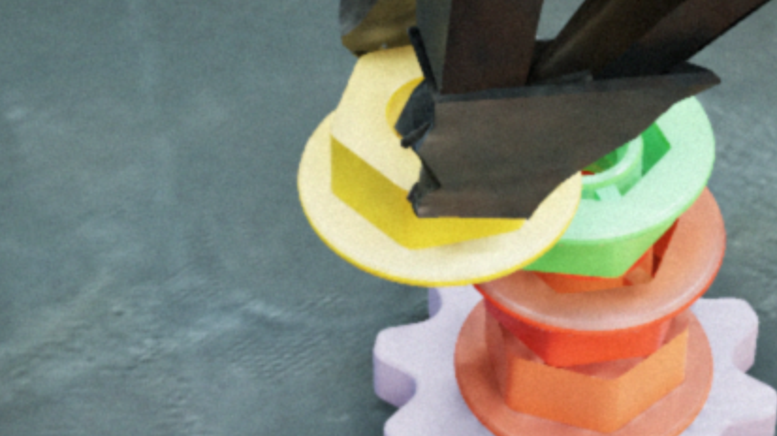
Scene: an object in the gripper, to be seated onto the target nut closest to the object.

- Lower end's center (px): (439, 184)
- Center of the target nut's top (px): (577, 136)
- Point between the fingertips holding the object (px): (404, 133)
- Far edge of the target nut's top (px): (578, 41)
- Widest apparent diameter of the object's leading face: 283 px
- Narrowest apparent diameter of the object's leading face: 205 px
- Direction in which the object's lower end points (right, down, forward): [0.01, 0.69, 0.72]
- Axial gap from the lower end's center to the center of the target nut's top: 3.9 mm
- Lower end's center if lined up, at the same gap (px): (578, 114)
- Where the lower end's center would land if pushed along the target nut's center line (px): (439, 207)
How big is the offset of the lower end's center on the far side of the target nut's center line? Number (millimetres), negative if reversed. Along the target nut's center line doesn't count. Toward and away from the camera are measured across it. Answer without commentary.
-12.9
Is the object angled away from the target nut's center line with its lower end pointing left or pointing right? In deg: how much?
0°
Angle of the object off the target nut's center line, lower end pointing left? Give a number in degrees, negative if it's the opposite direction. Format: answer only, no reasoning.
0
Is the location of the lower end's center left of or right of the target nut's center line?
Left
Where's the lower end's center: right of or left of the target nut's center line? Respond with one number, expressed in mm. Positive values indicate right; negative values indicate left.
-16.8
